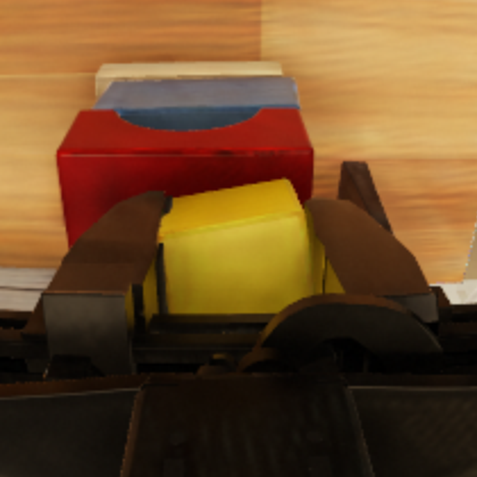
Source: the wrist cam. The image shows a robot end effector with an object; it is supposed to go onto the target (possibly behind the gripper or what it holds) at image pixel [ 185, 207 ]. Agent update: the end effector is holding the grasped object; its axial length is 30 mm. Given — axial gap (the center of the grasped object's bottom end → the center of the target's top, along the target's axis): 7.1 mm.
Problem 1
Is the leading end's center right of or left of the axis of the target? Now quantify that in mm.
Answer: 12.7 mm right
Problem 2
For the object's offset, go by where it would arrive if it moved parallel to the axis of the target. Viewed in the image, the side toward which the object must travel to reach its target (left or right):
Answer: Left
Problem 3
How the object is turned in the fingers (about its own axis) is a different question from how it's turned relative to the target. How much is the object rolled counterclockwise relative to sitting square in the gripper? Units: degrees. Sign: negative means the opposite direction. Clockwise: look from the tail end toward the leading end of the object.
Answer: 9
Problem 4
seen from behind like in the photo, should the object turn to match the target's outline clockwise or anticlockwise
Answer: clockwise
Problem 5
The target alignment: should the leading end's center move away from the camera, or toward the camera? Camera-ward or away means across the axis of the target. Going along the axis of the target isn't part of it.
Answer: Toward
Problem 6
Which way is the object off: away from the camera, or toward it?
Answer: away
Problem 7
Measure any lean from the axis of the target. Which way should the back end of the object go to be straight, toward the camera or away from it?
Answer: Away from the camera, by 15°.
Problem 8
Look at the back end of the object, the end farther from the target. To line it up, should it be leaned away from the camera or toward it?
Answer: Away
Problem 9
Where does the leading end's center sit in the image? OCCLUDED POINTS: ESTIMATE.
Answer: (238, 248)
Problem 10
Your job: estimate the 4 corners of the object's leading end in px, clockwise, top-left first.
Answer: (165, 198), (289, 176), (308, 294), (189, 314)
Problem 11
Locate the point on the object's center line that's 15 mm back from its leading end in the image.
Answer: (239, 268)
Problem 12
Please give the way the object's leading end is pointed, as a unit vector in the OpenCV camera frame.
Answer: [-0.02, -0.13, 0.99]
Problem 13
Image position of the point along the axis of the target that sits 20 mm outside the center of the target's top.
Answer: (180, 252)
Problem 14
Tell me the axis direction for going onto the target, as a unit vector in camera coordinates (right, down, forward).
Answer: [-0.03, -0.38, 0.92]
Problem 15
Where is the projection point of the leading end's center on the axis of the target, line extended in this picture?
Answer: (183, 222)
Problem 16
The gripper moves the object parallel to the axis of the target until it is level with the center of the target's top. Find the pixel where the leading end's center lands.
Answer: (237, 232)
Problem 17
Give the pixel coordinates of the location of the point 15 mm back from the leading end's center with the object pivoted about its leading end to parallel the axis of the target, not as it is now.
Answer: (240, 284)
